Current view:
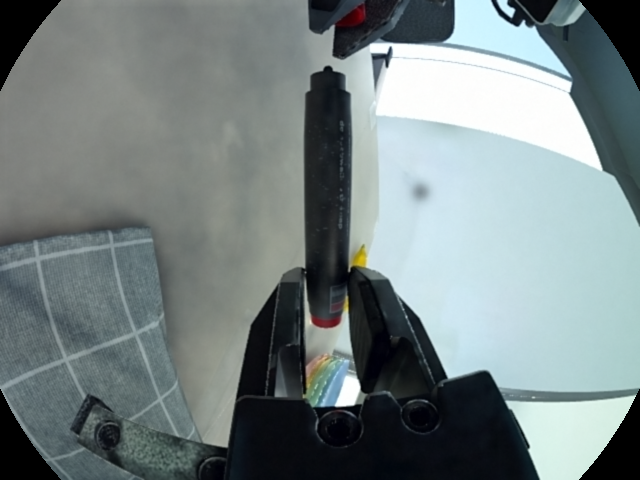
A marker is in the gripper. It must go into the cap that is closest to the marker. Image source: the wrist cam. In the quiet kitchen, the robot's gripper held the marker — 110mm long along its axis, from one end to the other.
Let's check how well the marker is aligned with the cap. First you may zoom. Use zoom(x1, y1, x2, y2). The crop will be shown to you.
zoom(190, 0, 440, 250)
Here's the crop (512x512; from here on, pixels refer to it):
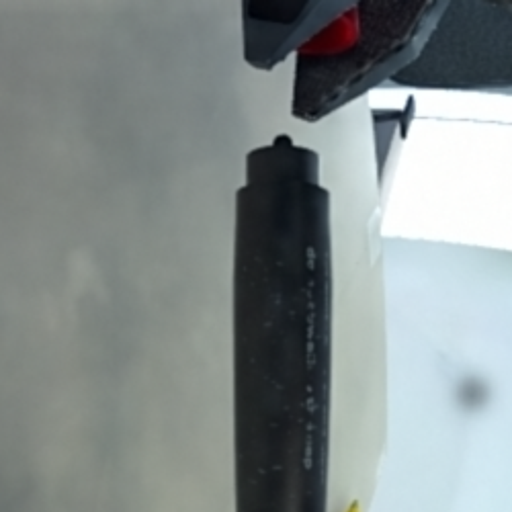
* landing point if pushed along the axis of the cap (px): (293, 38)
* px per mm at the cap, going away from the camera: 2.6
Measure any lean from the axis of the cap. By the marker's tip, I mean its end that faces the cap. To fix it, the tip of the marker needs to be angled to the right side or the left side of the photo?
It needs to be angled to the right side.
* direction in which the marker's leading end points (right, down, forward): [0.00, -0.96, -0.29]
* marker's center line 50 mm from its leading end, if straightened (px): (258, 385)
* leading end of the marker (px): (282, 134)
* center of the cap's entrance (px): (310, 31)
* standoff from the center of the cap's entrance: 24.2 mm
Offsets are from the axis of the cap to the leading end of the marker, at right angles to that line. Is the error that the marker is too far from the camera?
Yes
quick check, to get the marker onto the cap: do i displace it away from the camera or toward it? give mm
toward the camera, 3.4 mm
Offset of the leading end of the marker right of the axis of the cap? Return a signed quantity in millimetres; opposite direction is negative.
-3.3
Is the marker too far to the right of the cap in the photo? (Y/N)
N
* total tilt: 5 degrees
